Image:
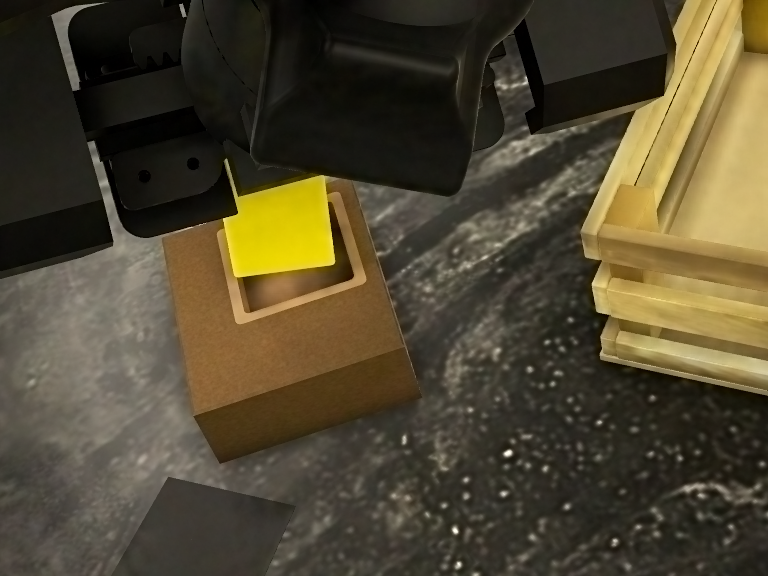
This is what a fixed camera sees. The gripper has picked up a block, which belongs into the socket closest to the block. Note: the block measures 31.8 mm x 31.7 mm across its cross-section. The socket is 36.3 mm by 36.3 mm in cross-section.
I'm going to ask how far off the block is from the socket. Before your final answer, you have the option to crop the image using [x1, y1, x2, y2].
[200, 150, 410, 360]
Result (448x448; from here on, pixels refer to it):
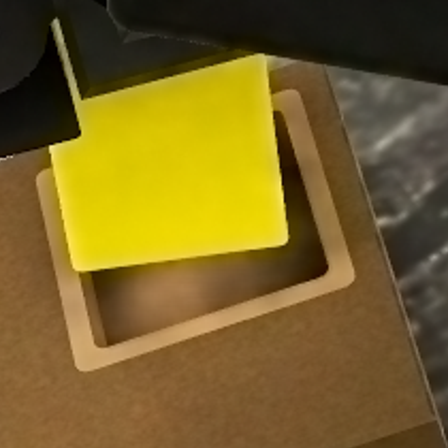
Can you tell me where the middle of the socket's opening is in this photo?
[190, 226]
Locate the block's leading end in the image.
[174, 190]
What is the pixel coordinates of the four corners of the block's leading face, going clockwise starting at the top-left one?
[65, 137], [271, 110], [289, 245], [73, 274]
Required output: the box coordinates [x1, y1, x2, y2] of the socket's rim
[57, 107, 330, 351]
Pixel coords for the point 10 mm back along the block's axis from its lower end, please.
[166, 138]
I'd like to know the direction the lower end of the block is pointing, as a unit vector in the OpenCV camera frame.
[0.07, 0.74, 0.67]
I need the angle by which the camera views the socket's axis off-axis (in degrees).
44
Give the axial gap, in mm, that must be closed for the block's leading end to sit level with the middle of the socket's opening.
6 mm
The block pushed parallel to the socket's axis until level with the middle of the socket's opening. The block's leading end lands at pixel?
[186, 218]
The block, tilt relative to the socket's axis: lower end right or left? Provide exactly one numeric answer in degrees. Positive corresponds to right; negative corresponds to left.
-10
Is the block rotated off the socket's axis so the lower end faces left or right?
Left
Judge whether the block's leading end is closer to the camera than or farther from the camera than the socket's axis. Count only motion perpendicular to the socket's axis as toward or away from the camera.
Farther
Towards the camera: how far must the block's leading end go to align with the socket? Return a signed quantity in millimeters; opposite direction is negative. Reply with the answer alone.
2
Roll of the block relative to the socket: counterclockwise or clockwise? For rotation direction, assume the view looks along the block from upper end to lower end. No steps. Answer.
Clockwise
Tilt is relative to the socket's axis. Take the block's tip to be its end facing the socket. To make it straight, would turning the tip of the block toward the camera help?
No
